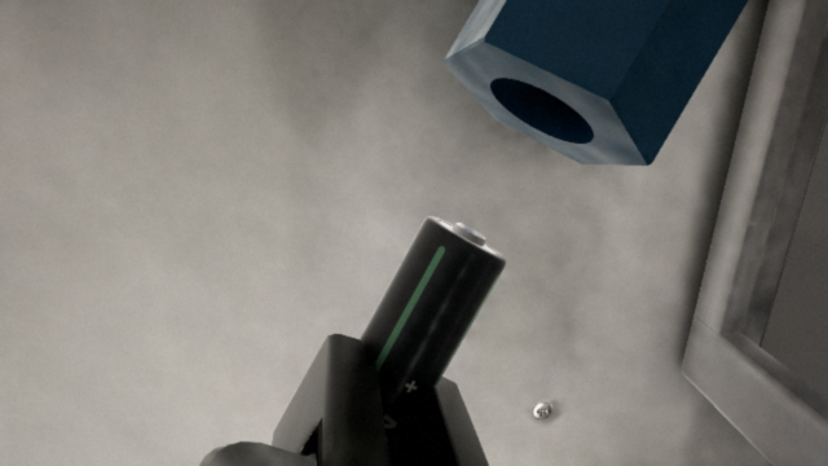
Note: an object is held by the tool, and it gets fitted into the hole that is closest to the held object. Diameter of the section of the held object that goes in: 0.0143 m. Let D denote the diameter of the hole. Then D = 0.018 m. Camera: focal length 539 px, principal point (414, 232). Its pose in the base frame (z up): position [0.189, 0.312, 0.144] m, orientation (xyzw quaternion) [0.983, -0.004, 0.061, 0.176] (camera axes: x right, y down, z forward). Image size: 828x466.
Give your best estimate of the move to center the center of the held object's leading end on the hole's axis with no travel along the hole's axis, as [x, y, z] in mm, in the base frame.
[0.1, -0.6, -1.5]

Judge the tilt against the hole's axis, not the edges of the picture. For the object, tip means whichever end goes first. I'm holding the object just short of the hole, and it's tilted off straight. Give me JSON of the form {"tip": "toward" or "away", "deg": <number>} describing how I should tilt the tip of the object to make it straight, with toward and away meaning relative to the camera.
{"tip": "away", "deg": 9}

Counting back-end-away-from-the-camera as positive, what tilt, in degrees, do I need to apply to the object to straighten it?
-9 degrees

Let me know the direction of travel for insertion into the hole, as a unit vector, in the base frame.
[0.54, 0.81, -0.25]

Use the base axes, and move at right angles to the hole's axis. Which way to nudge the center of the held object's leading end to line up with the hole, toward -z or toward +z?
-z

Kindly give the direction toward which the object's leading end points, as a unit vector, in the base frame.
[0.49, 0.87, -0.11]

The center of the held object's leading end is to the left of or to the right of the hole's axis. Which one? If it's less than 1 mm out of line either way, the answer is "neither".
neither
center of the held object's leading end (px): (471, 229)
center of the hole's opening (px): (540, 112)
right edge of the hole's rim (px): (591, 141)
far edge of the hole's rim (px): (531, 126)
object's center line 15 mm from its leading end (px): (424, 312)
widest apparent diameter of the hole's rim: 117 px
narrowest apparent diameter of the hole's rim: 38 px
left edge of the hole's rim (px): (490, 84)
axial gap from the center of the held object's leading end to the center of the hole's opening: 21.3 mm
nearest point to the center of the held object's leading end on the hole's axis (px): (470, 229)
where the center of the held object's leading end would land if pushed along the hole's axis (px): (543, 110)
